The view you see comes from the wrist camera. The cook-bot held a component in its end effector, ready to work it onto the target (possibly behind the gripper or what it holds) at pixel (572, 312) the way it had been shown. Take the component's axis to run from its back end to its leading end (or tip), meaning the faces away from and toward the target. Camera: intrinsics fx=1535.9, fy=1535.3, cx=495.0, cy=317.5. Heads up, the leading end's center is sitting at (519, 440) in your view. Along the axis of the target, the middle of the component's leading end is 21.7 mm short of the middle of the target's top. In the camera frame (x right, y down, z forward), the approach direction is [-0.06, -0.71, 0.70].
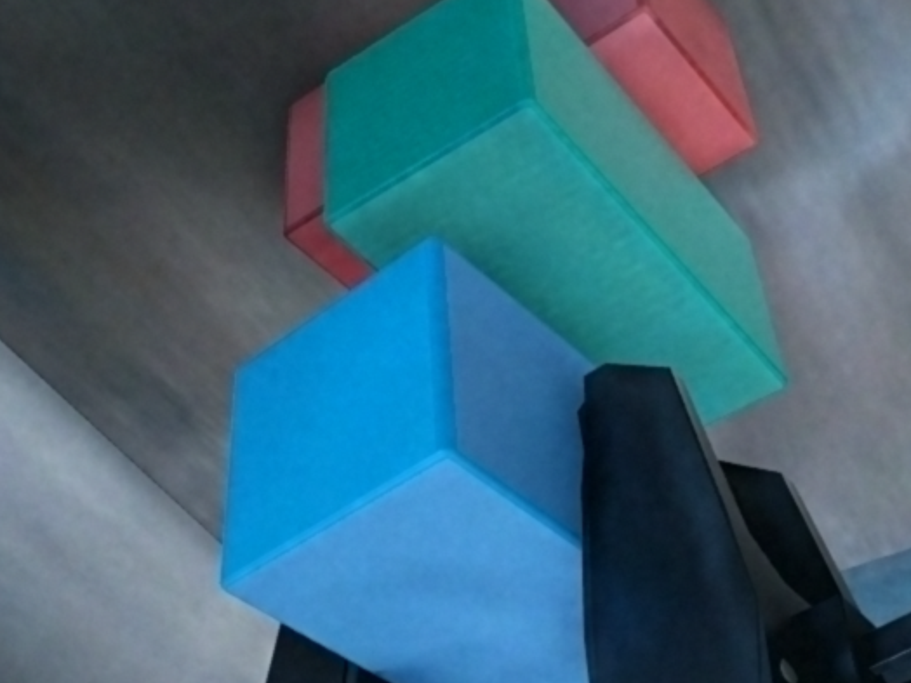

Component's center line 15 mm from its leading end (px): (530, 550)
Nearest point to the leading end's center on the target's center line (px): (590, 449)
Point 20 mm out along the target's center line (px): (588, 438)
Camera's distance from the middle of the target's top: 18.8 cm
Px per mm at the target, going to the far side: 5.7
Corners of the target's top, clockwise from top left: (315, 224), (532, 93), (795, 389), (602, 480)
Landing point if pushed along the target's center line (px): (506, 302)
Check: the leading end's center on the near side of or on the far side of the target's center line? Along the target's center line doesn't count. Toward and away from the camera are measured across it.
Near side
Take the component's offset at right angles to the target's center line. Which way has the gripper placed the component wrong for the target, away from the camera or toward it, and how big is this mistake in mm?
Toward the camera, 3 mm.
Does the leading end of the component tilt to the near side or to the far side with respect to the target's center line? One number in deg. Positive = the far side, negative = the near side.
+0.7
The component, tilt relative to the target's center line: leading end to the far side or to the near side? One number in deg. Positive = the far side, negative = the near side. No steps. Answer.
+0.7
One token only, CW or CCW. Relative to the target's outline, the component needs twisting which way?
CW
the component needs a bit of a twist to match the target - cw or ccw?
cw
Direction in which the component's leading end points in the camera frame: [-0.06, -0.71, 0.71]
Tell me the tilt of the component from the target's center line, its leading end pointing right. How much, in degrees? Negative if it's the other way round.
0.0
